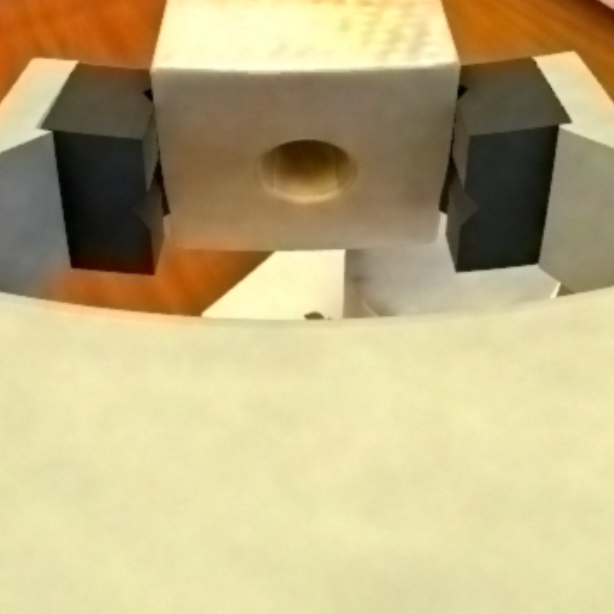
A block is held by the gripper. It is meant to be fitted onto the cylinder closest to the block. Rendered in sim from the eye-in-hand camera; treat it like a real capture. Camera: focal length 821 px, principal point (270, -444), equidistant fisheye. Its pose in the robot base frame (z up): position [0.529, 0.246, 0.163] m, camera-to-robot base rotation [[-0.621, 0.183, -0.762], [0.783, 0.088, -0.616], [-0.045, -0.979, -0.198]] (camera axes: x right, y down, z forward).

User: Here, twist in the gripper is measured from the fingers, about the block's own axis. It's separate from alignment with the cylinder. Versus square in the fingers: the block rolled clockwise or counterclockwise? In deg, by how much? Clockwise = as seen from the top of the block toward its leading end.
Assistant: 1° counterclockwise

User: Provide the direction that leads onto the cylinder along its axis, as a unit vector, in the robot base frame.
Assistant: [0.00, 0.00, -1.00]

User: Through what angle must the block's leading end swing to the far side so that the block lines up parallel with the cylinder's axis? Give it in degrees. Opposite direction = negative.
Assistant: 8

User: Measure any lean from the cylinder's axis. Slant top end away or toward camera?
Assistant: toward

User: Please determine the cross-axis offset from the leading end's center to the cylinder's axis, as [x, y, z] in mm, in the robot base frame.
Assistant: [-11.7, 15.5, 0.0]

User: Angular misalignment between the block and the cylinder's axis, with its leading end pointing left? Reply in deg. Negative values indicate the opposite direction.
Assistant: 0

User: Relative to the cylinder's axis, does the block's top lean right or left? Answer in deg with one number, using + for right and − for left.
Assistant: 0

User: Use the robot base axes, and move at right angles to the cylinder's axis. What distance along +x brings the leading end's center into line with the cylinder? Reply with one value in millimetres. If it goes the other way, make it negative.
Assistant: -11.7
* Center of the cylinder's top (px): (457, 250)
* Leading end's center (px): (304, 209)
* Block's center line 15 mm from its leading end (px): (304, 124)
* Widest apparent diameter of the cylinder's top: 224 px
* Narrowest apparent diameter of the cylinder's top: 173 px
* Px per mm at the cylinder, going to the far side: 6.0
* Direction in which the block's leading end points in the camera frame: [0.02, 1.00, 0.06]
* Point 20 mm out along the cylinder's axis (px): (474, 168)
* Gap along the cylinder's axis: 13.8 mm
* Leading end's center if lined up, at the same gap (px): (468, 196)
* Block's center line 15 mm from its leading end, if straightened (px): (301, 137)
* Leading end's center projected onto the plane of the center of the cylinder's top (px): (306, 261)
